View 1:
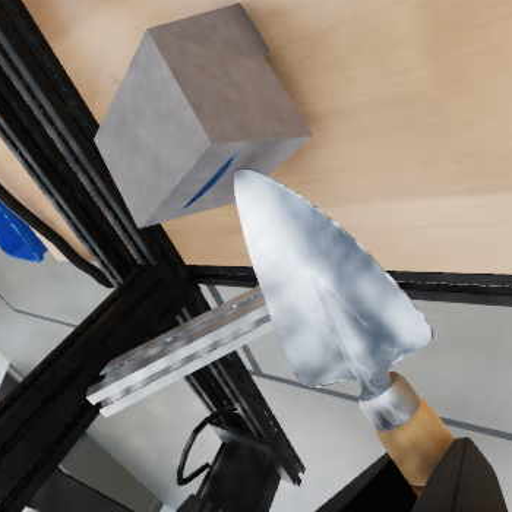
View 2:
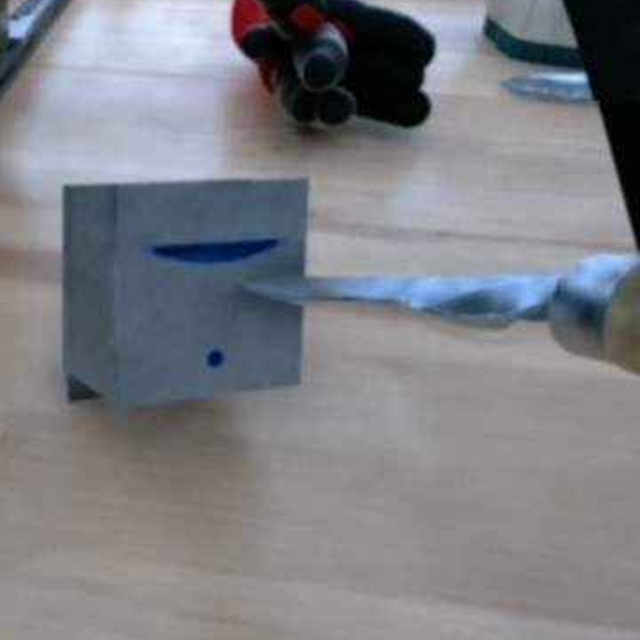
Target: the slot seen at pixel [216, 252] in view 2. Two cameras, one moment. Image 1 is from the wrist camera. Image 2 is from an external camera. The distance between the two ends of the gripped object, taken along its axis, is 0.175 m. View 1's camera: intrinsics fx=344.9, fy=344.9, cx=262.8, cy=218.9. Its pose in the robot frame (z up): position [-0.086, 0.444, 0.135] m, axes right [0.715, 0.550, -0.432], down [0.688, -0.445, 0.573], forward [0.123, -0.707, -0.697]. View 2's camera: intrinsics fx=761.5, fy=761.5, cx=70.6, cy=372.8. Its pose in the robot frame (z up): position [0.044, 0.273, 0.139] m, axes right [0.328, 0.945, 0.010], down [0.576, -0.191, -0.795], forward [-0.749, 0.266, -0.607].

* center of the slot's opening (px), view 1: (209,184)
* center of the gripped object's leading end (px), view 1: (236,169)
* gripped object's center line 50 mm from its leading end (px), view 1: (325,295)
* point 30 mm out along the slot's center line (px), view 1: (253,262)
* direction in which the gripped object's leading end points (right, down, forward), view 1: [-0.56, -0.80, 0.23]
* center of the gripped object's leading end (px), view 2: (246,278)
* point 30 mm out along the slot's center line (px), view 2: (291,264)
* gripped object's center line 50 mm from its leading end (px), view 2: (420,307)
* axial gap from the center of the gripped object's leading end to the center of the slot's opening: 0.2 mm
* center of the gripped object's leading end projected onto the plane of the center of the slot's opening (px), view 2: (246,278)
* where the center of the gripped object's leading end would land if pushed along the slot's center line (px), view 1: (235,169)
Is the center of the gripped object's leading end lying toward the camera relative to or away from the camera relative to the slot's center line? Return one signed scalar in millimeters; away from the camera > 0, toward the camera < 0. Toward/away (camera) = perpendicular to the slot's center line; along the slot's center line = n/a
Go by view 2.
9.0
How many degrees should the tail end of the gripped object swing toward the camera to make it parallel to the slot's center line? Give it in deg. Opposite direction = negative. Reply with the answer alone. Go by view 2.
7
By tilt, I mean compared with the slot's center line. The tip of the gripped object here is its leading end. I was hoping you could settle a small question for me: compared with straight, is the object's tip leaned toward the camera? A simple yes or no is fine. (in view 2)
Yes
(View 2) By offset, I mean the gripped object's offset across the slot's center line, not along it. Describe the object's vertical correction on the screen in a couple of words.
Move it up
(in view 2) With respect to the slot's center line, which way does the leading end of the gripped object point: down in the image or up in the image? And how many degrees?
down, 1 deg
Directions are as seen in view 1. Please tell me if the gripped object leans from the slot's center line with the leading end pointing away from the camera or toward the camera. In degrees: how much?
away, 4 deg
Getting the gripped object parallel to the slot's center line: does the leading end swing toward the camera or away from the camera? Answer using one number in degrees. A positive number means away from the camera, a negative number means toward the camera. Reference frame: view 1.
-4
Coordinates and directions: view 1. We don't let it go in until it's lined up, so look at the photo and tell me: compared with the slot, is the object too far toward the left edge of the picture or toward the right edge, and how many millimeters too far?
Toward the right edge, 10.1 mm
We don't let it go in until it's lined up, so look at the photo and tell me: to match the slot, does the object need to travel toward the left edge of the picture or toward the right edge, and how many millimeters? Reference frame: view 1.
Toward the left edge, 10.1 mm
